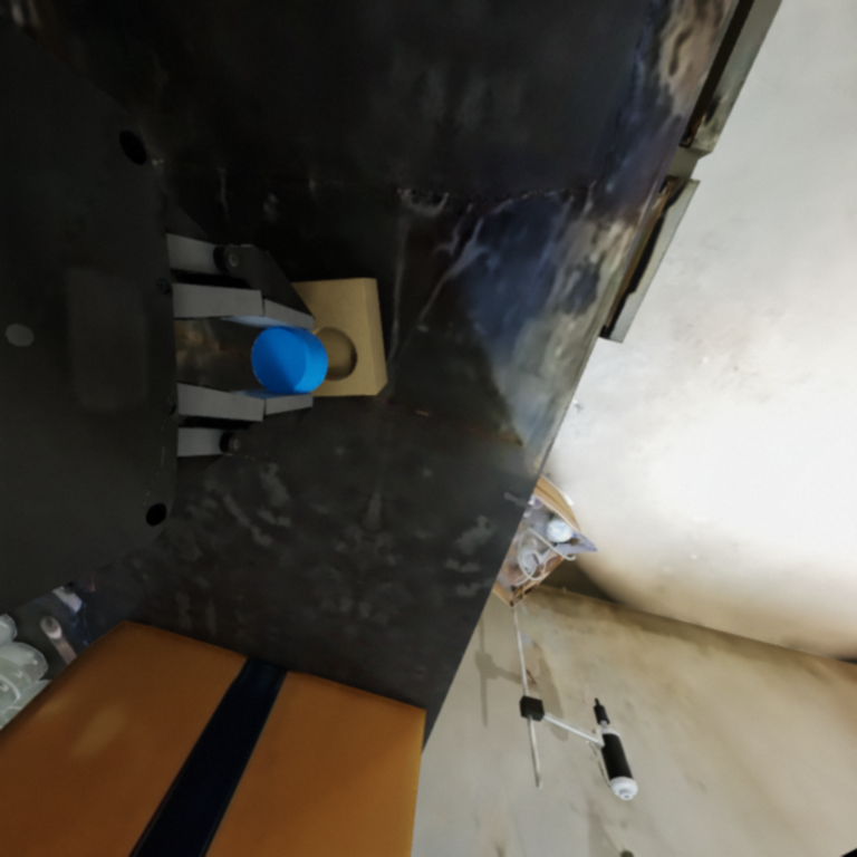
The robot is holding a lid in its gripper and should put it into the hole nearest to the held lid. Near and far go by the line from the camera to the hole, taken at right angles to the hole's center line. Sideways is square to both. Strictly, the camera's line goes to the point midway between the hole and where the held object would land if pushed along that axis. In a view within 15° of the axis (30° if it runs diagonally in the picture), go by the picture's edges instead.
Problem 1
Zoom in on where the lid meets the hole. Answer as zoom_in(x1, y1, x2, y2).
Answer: zoom_in(210, 270, 370, 430)
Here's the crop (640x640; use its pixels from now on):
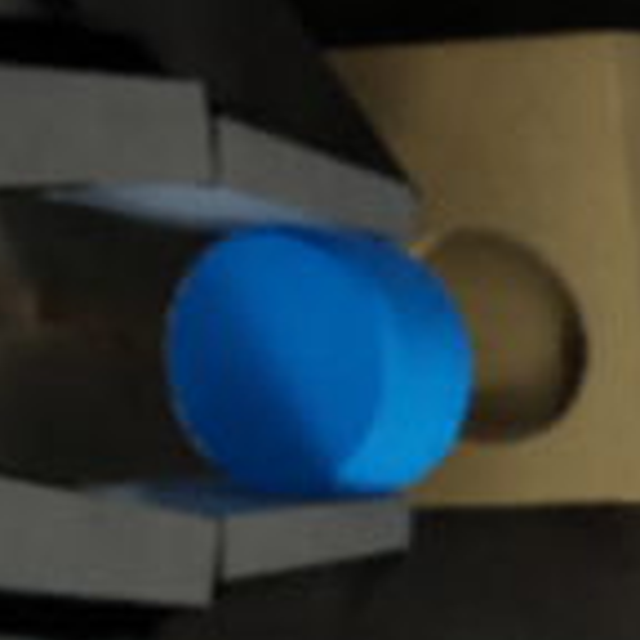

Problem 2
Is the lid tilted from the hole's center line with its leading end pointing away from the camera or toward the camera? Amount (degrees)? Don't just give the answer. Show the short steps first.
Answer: Leading end at (358, 367)
10 mm back along its center line: (305, 364)
If it were straight, that would be at (317, 385)
The difference has a component of 1.4 px away from the camera
At about 7.93 px/mm, that's 1.4 / 7.93 = 0.2 mm
Its back end leans asin(0.2 / 10) = 1° that way, so its leading end points toward the camera
Answer: 1 deg toward

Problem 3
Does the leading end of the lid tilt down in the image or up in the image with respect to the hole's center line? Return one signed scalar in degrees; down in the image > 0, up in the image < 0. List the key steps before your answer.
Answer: Leading end at (358, 367)
10 mm back along its center line: (305, 364)
If it were straight, that would be at (317, 385)
The difference has a component of 23.9 px up in the image
At about 9.5 px/mm, that's 23.9 / 9.5 = 2.5 mm
Its back end leans asin(2.5 / 10) = 14° that way, so its leading end points down in the image
Answer: 14

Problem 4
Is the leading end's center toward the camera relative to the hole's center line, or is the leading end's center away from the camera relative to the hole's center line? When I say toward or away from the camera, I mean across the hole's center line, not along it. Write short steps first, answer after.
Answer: Leading end at (358, 367), hole at (481, 339)
Gap along the axis ≈ 38.3 mm
Pushed straight in, it lands at (478, 313)
Its miss has a component of 9.4 px toward the camera
Scale that way ≈ 6.32 px/mm
Offset = 9.4 / 6.32 = 1.5 mm
Answer: Toward
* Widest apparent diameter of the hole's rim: 227 px
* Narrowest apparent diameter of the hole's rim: 196 px
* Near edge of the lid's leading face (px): (461, 317)
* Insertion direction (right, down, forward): [0.11, -0.39, 0.92]
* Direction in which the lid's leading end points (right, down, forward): [0.22, -0.16, 0.96]
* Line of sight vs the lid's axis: 33 deg
